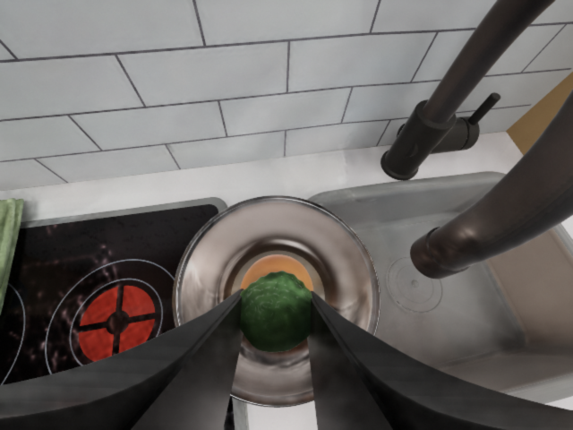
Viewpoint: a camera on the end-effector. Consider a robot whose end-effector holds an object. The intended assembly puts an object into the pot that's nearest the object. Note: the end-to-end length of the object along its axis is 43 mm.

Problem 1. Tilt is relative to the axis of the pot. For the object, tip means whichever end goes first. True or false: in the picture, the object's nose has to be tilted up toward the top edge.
False
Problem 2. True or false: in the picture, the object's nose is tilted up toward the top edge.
True
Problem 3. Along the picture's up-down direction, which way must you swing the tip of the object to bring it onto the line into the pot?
Downward
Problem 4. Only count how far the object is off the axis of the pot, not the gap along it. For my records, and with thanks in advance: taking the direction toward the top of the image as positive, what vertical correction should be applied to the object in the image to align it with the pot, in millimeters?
+4 mm
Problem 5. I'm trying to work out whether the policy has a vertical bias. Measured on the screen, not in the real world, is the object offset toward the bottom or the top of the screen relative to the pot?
Bottom
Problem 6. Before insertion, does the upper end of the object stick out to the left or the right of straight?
left
